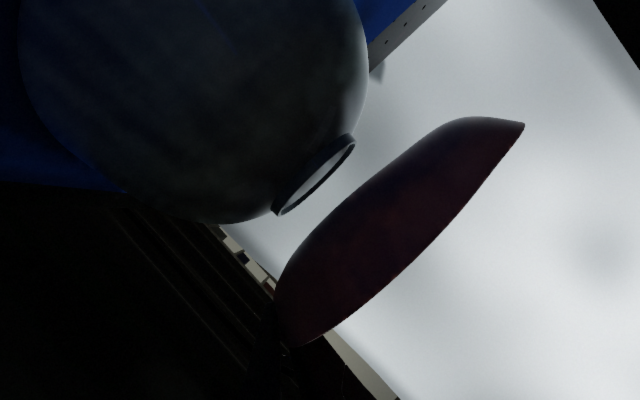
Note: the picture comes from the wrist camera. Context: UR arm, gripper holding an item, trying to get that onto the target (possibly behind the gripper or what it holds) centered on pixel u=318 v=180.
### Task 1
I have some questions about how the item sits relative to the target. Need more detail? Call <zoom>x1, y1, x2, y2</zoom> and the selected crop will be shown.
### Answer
<zoom>210, 80, 490, 360</zoom>
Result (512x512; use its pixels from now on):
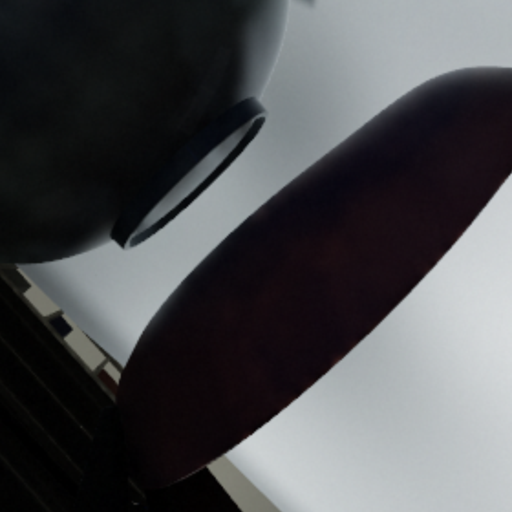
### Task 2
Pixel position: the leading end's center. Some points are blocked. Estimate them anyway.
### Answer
(261,234)
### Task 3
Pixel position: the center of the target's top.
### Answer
(198,184)
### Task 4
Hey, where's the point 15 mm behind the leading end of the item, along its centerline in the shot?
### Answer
(296,271)
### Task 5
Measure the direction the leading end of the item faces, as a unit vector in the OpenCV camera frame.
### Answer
[-0.66, -0.72, 0.21]
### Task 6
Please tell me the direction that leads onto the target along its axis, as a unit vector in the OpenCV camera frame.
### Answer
[-0.69, -0.73, 0.05]
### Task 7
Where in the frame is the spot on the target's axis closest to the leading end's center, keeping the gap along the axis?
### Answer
(253,242)
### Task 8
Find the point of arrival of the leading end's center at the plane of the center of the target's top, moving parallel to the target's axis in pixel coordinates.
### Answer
(207,177)
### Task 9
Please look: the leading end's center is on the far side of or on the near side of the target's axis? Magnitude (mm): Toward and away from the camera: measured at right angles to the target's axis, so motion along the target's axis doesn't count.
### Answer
Hard to tell from this view: probably between 1.0 mm to the near side and 18.0 mm to the far side. A closer look or another angle would help.
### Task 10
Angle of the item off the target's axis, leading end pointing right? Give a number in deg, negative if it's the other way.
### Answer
0
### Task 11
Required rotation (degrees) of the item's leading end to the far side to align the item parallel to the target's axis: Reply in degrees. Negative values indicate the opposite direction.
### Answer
-9
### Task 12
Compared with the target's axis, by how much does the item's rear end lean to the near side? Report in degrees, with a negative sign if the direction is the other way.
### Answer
9
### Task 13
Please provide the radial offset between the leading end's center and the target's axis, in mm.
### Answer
5.6
